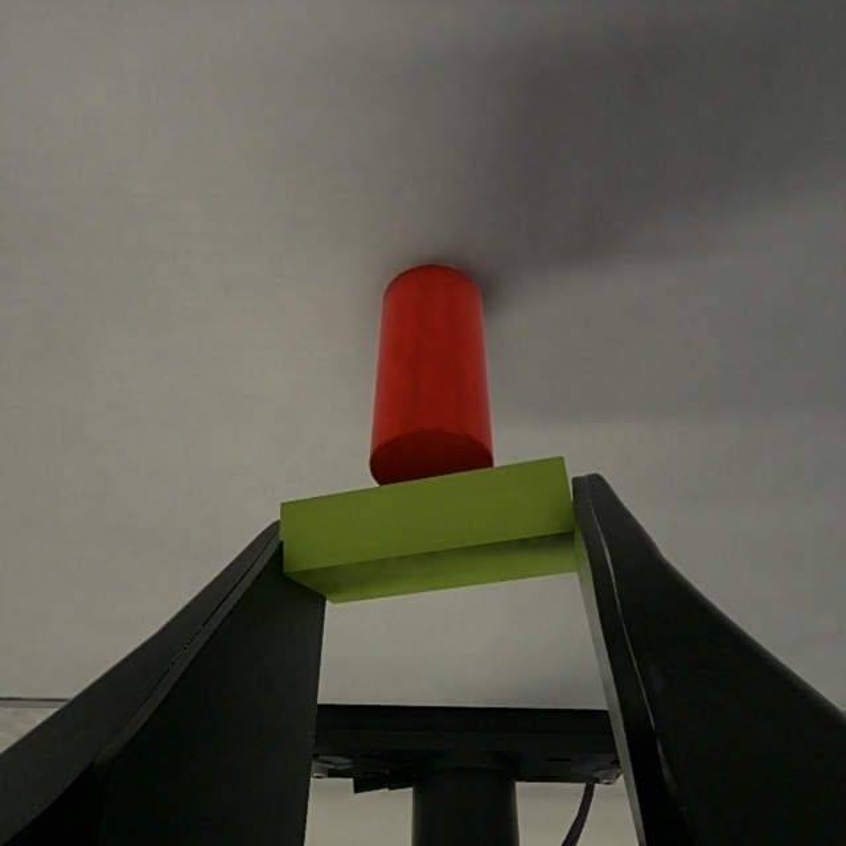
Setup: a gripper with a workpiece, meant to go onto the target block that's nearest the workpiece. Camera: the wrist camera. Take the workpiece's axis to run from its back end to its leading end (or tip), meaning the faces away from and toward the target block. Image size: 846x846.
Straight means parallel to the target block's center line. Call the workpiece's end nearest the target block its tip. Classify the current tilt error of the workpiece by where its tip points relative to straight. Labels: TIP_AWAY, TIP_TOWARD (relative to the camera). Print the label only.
TIP_TOWARD
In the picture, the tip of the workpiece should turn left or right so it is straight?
right
